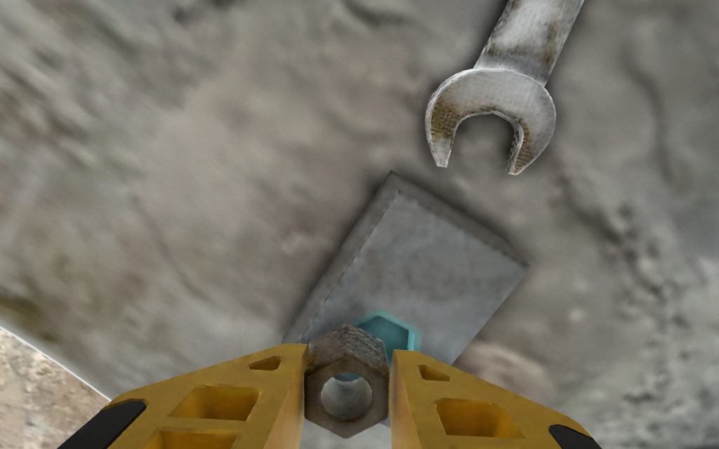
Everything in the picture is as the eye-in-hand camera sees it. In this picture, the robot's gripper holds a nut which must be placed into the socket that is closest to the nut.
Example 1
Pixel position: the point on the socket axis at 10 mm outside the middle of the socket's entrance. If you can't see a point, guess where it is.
[379, 378]

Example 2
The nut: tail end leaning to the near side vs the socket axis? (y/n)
Yes

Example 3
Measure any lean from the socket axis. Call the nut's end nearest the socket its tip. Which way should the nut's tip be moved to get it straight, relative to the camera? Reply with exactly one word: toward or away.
toward

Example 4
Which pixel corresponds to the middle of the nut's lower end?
[346, 362]

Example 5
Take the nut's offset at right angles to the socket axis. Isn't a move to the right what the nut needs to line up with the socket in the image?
Yes

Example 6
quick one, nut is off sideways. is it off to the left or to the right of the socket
to the left

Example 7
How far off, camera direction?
2.7 mm too close to the camera.

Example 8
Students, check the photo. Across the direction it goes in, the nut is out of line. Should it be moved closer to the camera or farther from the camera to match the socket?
Farther

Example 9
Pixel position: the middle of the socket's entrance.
[376, 350]

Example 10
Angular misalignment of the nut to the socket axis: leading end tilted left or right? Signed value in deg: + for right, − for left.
-1

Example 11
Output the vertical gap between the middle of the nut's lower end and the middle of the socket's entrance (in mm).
7.0 mm

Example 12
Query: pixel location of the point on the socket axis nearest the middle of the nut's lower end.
[378, 369]

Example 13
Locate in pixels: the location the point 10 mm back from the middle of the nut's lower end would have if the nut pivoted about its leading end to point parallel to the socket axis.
[346, 393]
